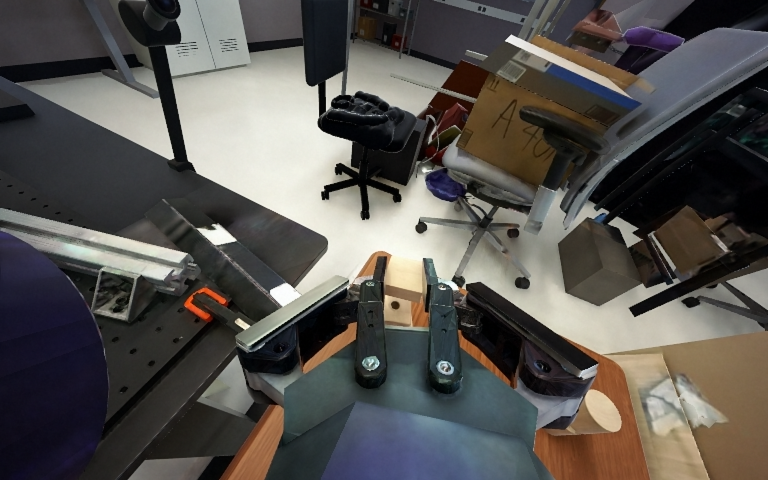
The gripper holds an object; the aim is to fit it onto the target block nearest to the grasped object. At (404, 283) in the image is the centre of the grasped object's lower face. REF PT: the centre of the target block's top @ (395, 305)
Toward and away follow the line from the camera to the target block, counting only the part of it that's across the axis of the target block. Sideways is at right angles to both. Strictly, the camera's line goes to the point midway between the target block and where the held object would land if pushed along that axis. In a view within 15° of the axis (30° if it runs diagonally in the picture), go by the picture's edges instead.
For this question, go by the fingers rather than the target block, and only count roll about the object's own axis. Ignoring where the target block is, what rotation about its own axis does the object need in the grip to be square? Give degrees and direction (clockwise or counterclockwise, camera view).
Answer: 12.2° counterclockwise
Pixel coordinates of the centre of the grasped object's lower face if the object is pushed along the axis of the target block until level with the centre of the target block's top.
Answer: (395, 303)
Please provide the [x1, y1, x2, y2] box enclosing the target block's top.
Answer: [377, 287, 411, 324]
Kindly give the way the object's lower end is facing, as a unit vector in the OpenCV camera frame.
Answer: [0.02, 0.72, 0.70]
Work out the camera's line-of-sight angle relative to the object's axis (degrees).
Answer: 35.7 deg
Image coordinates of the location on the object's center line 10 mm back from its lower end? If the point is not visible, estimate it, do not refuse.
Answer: (405, 276)
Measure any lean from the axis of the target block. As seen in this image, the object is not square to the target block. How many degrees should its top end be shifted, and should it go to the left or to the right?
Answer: 11.5 degrees, to the right
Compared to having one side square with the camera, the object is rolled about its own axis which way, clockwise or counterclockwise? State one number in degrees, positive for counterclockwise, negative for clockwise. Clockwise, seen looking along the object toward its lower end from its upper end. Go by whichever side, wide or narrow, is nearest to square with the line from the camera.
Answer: -9.2
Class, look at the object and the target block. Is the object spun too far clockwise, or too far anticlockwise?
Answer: clockwise
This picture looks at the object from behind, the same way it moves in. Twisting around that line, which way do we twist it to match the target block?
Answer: Counterclockwise.
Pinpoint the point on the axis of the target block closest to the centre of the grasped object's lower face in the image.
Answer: (404, 285)
